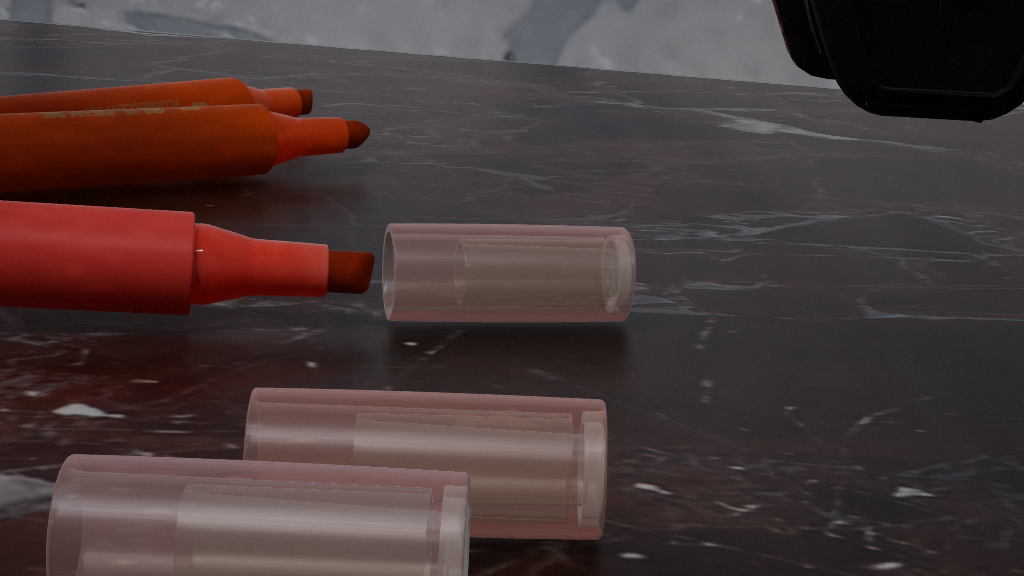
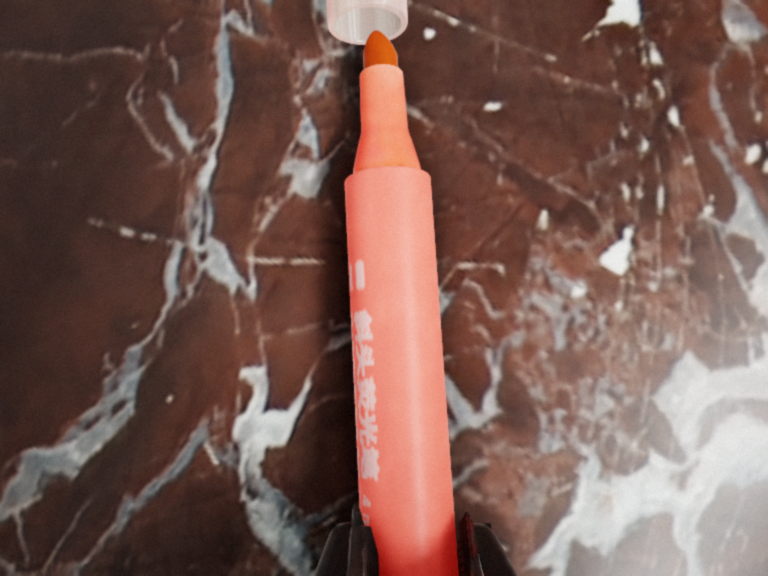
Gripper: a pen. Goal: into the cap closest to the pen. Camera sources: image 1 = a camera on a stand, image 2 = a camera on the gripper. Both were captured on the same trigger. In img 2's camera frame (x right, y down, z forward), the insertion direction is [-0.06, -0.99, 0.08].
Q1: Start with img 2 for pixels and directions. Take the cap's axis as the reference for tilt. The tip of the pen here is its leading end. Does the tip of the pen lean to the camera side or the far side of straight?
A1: It leans to the far side, by 3°.

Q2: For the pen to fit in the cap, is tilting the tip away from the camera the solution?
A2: No

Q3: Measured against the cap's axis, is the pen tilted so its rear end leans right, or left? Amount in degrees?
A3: 0 deg

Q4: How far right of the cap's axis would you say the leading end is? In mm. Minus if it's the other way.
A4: 1.9

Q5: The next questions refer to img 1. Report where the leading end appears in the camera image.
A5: [373, 273]

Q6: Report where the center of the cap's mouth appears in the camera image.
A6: [388, 272]

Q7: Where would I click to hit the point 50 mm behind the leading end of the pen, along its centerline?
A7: [19, 254]

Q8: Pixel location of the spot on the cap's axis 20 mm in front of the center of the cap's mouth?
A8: [250, 271]

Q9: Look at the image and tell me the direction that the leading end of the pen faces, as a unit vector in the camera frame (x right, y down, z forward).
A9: [0.98, 0.05, 0.21]

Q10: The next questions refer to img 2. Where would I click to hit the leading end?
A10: [379, 37]

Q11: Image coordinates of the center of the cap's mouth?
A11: [367, 25]

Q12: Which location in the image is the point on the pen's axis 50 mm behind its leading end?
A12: [395, 318]

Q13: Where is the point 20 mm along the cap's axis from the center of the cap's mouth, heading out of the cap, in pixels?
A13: [374, 135]

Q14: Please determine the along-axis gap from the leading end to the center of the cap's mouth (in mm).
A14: 2.4 mm

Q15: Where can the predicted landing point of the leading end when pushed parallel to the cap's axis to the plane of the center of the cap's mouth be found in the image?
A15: [378, 24]

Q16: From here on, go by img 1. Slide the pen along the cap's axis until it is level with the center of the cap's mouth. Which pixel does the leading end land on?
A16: [390, 273]
